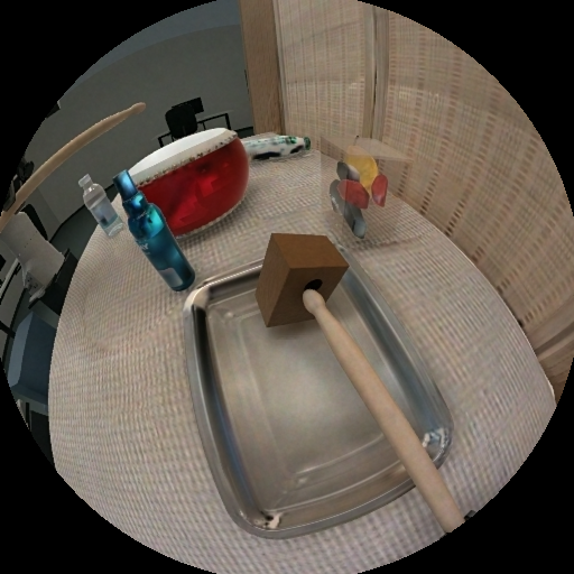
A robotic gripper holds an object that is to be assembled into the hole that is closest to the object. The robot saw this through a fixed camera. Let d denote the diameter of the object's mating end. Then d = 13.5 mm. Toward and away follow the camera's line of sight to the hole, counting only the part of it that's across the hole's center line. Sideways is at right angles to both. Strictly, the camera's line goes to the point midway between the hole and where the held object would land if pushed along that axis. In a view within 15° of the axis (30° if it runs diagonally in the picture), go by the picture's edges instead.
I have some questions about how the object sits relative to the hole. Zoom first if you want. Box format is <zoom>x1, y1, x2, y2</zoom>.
<zoom>270, 250, 390, 370</zoom>
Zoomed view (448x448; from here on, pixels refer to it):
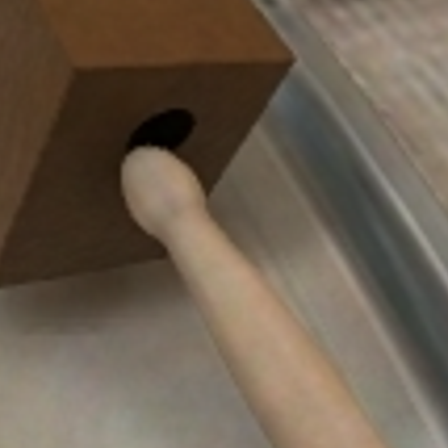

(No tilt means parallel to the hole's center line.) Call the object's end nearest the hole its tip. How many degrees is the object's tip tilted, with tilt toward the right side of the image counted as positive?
-5°

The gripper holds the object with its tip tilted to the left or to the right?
The tip is tilted to the left.

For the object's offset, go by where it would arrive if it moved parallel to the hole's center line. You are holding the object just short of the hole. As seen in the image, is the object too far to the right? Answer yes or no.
No
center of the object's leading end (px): [135, 154]
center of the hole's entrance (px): [161, 135]
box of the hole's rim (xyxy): [127, 108, 195, 160]
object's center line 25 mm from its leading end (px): [205, 257]
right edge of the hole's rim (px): [194, 116]
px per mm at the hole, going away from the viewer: 2.7
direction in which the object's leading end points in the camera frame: [-0.44, -0.71, 0.54]
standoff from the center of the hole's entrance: 1.7 mm
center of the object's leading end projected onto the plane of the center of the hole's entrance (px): [132, 147]
